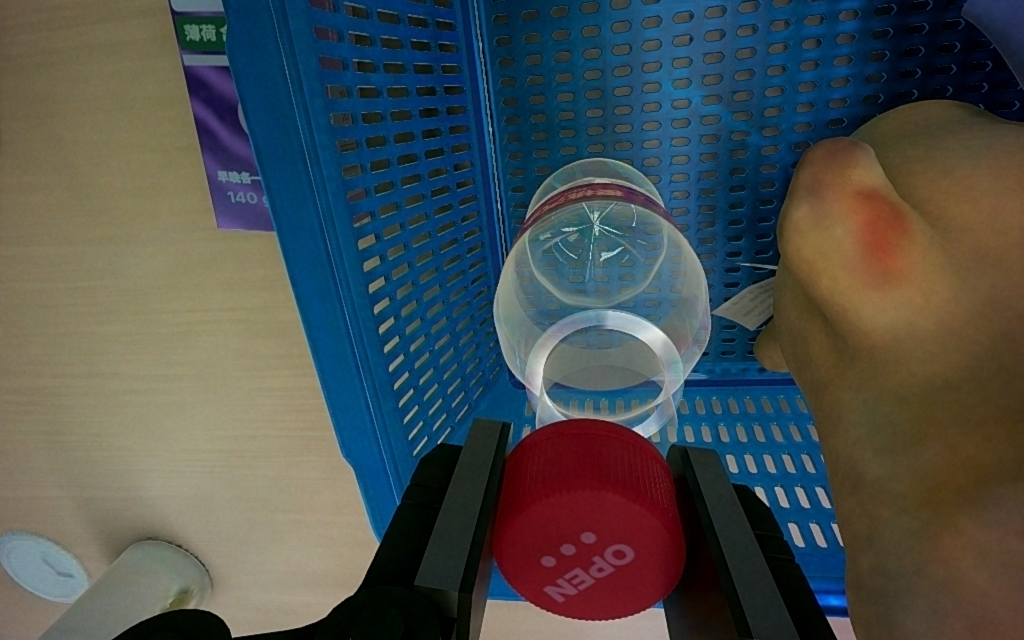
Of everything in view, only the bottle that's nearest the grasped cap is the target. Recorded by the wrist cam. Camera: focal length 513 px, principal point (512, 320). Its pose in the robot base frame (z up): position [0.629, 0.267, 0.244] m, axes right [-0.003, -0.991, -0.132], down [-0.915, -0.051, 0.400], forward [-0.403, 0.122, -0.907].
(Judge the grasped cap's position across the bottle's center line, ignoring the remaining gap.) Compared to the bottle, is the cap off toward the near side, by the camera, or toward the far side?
Toward the far side, 7.2 mm.
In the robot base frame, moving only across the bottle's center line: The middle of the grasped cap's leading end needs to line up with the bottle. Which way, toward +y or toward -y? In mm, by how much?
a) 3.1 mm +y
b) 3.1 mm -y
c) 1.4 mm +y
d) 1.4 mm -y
b
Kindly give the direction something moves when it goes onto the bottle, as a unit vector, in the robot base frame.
[0.00, 0.00, -1.00]
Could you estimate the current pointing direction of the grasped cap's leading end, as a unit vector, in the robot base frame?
[0.02, 0.02, -1.00]
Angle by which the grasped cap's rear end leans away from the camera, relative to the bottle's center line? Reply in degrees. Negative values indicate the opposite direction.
1.2
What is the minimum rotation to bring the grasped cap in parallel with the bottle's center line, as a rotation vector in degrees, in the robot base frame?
[-1, 1, 0]
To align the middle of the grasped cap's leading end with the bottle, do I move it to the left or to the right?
Right
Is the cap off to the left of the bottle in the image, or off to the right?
It's off to the left.
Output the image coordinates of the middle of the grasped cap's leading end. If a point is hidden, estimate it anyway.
(585, 487)
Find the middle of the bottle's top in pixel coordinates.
(602, 384)
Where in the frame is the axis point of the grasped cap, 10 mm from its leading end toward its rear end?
(586, 534)
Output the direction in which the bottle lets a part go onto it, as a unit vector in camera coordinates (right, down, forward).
[0.13, -0.40, 0.91]
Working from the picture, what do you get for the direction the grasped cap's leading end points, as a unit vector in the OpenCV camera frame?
[0.12, -0.42, 0.90]
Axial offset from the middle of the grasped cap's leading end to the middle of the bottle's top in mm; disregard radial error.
22.3 mm
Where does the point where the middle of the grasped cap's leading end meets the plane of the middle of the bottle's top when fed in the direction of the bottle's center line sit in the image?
(585, 413)
